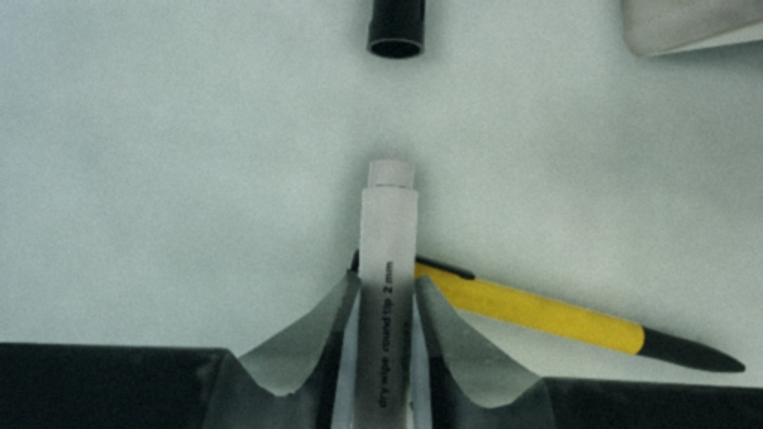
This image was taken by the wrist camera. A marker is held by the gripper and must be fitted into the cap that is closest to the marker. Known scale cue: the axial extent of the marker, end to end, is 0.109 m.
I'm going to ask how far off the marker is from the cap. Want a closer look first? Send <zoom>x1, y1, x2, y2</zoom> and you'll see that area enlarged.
<zoom>200, 0, 530, 330</zoom>
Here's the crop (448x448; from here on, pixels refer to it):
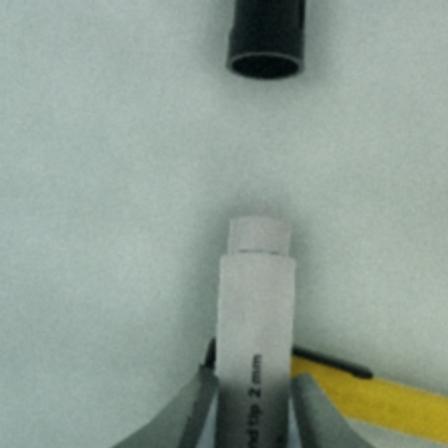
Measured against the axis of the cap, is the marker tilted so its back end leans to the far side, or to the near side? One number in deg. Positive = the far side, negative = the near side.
-6
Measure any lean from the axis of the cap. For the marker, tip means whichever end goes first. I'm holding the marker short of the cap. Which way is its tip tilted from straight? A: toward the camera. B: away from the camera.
B
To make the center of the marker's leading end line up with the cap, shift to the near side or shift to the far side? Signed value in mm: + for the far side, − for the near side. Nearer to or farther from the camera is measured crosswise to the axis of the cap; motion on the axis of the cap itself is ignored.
-4.6
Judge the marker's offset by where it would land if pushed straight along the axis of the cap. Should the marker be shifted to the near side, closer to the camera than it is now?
Yes
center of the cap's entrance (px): [265, 67]
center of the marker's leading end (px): [262, 199]
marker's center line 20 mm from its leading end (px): [258, 292]
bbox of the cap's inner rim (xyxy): [231, 54, 299, 78]
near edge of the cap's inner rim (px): [265, 54]
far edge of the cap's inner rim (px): [264, 78]
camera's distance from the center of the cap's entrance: 15.0 cm
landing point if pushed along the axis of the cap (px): [267, 74]
